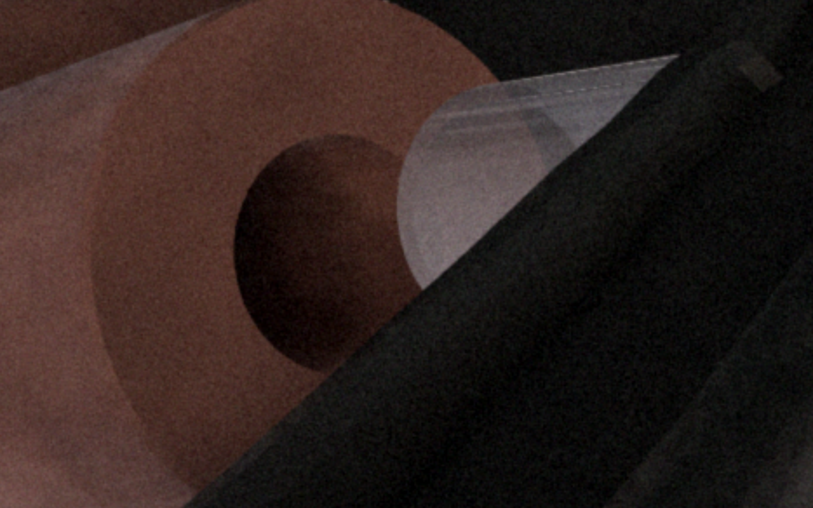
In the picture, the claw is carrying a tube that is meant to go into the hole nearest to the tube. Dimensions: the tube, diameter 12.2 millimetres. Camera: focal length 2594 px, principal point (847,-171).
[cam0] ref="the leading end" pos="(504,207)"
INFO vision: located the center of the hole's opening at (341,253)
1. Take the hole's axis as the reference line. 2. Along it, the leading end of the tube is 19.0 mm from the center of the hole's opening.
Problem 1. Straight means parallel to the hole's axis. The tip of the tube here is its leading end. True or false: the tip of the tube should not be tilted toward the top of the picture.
True

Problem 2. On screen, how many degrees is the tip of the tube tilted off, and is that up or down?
4°, up

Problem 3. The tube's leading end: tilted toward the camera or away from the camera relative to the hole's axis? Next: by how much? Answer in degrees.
1° away

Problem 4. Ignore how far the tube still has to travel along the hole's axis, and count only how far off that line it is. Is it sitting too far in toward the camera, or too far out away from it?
Too far in toward the camera

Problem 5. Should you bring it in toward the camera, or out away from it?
Out away from it

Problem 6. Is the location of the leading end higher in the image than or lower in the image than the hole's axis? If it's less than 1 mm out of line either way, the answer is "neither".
neither
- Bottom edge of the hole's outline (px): (364,371)
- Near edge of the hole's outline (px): (235,276)
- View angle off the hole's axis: 31°
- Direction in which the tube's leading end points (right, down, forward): [-0.66, 0.16, 0.74]
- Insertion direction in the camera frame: [-0.65, 0.23, 0.72]
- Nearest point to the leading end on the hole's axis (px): (537,210)
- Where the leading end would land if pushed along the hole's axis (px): (310,250)
